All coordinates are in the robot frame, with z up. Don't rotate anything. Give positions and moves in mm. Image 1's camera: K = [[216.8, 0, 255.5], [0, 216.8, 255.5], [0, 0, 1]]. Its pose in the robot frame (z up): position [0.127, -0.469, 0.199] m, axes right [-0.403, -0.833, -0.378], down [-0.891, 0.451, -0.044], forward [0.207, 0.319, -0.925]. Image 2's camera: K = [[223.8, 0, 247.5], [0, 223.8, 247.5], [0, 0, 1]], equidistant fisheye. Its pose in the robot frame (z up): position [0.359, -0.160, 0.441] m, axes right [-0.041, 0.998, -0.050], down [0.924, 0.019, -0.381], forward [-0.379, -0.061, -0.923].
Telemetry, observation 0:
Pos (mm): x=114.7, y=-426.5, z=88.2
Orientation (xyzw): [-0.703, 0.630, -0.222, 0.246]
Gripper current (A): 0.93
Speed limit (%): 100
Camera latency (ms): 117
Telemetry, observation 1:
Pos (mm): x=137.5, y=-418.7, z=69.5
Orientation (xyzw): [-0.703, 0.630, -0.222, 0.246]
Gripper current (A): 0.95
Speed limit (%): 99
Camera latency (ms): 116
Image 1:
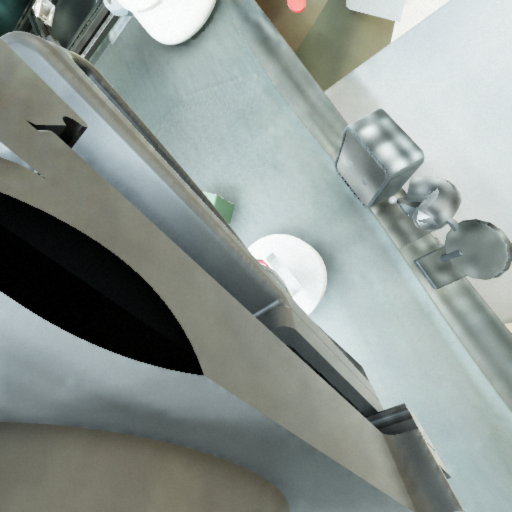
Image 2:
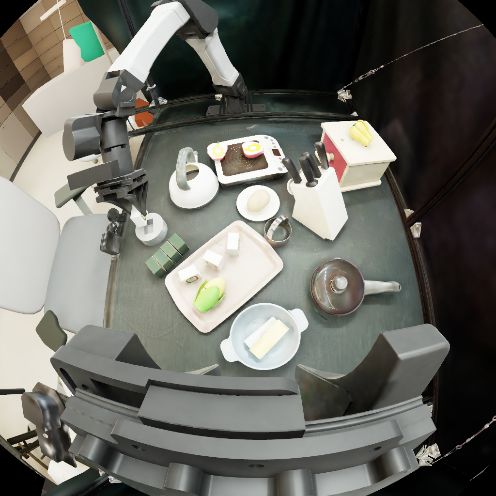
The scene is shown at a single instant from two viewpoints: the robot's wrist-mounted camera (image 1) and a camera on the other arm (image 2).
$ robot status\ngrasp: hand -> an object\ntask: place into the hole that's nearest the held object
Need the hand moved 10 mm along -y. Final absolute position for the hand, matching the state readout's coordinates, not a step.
x=137.5, y=-428.7, z=69.5

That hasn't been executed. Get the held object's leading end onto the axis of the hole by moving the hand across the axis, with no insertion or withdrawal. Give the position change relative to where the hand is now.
x=0.6, y=0.1, z=0.0

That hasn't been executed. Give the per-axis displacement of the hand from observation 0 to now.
x=22.8, y=7.8, z=-18.7
